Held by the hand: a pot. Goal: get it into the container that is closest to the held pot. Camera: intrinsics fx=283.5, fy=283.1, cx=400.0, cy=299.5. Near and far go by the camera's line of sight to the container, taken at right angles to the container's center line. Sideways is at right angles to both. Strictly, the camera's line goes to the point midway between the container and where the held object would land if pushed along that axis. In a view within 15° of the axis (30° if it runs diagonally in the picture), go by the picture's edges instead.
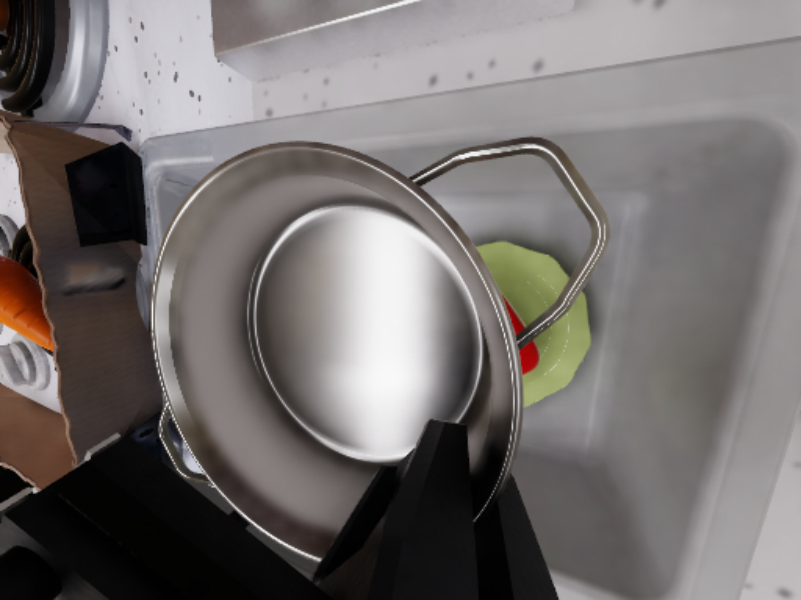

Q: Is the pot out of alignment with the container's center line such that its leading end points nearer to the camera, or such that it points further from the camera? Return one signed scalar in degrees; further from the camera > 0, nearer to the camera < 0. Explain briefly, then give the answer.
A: If it were straight, the pot would be seen about 35° from end-on
It's seen about 35° from end-on
Its back end leans 35 - 35 = 0°
Answer: 0
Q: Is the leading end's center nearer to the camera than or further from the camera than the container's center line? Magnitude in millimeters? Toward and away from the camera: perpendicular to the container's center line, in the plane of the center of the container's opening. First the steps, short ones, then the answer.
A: Leading end at [353, 339], container at [350, 343]
Gap along the axis ≈ 29.6 mm
Pushed straight in, it lands at [390, 318]
Its miss has a component of 46.9 px nearer to the camera
Scale that way ≈ 2.05 px/mm
Offset = 46.9 / 2.05 = 22.9 mm
Answer: nearer, 22.9 mm
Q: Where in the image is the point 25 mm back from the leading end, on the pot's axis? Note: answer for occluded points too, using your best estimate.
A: [297, 370]
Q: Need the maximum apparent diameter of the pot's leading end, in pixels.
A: 273 px
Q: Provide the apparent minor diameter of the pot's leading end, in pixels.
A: 232 px
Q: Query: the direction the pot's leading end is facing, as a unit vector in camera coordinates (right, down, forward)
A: [0.35, -0.15, 0.92]
